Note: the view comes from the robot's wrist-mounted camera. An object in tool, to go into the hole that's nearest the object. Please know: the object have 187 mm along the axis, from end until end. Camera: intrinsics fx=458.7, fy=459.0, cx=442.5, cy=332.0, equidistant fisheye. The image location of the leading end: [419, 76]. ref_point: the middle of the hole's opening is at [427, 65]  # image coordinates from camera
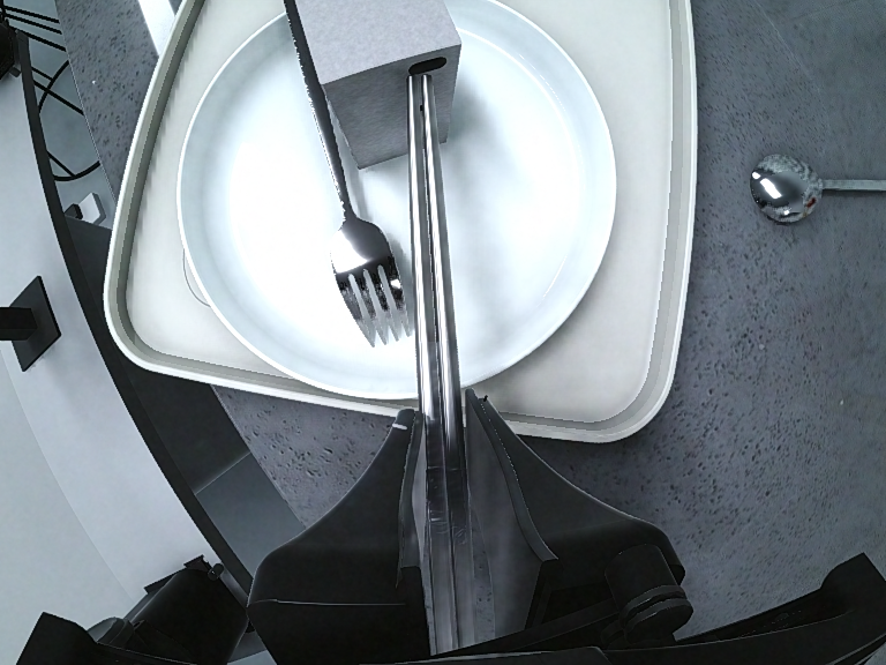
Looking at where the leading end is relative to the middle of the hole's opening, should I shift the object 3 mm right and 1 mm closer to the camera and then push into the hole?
No. Swing the object's rear end 15° right and 2° farther from the camera, pivoting on its leading end. Then make that move, and slide it straight in.
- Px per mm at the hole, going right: 3.6
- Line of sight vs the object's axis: 62°
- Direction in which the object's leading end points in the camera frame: [-0.06, -1.00, -0.06]
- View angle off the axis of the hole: 61°
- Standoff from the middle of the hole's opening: 2 mm
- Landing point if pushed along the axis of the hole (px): [417, 71]
